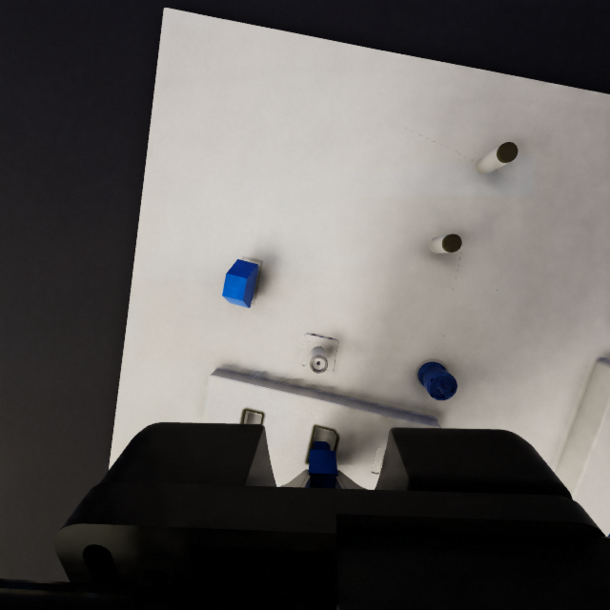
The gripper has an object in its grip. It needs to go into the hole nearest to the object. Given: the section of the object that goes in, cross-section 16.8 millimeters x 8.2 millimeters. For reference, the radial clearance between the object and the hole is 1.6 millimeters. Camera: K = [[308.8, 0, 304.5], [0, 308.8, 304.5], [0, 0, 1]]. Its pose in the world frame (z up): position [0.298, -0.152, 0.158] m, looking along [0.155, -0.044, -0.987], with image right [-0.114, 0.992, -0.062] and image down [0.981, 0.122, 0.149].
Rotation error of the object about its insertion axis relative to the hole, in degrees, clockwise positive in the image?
-11
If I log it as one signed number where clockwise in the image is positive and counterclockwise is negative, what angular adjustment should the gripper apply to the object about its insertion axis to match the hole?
11°
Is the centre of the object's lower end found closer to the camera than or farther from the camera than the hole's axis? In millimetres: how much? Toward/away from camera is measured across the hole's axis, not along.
Farther, 5 mm
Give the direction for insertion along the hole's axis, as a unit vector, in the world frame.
[0.00, 0.00, -1.00]
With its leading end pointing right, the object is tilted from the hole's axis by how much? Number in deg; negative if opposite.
-1
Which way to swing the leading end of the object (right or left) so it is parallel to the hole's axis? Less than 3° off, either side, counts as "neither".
neither
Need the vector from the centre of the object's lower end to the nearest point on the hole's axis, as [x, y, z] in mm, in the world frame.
[-4.7, -0.2, 0.0]
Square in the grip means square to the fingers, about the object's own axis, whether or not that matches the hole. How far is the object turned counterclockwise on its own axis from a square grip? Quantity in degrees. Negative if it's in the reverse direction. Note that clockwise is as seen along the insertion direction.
0
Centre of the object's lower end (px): [322, 456]
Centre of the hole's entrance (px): [322, 447]
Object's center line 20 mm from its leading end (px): [322, 485]
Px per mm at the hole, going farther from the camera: 1.8
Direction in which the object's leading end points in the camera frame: [0.04, -0.16, 0.99]
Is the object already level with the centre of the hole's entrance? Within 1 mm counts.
Yes
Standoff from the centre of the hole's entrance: 0 mm
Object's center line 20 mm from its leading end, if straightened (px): [321, 485]
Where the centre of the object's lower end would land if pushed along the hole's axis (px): [322, 456]
